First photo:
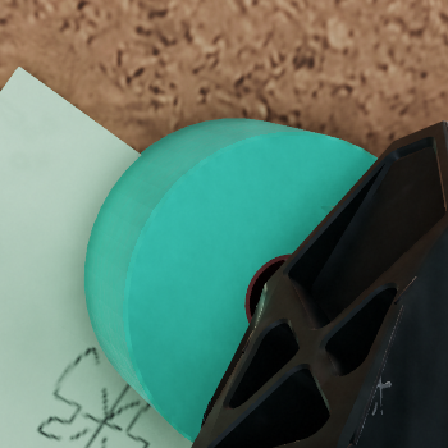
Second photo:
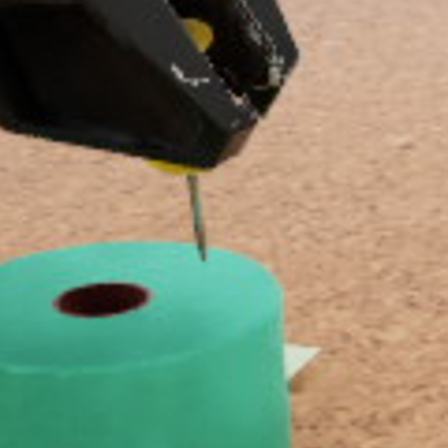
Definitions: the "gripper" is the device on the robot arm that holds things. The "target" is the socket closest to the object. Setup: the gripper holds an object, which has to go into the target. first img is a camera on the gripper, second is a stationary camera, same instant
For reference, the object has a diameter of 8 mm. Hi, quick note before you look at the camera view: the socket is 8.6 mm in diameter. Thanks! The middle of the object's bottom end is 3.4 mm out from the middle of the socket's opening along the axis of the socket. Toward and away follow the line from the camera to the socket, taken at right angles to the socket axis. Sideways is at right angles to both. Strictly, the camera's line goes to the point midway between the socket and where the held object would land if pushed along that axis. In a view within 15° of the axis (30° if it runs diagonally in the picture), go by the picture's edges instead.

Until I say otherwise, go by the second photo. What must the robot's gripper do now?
Swing the object's rear end 3 degrees right and 10 degrees away from the camera, pivoting on its leading end. Move the object 9.9 mm left and 1.7 mm away from the camera. Then guide it straight in.
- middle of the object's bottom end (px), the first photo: (320, 206)
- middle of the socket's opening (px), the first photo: (290, 301)
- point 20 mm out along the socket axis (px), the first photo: (368, 343)
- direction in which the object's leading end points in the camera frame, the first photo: [-0.48, -0.15, 0.86]
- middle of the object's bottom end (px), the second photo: (204, 262)
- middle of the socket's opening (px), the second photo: (102, 299)
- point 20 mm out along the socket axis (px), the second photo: (82, 96)
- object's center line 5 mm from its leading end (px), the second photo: (197, 216)
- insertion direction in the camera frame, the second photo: [0.09, 0.94, 0.33]
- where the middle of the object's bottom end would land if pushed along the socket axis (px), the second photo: (206, 296)
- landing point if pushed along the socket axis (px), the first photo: (308, 202)
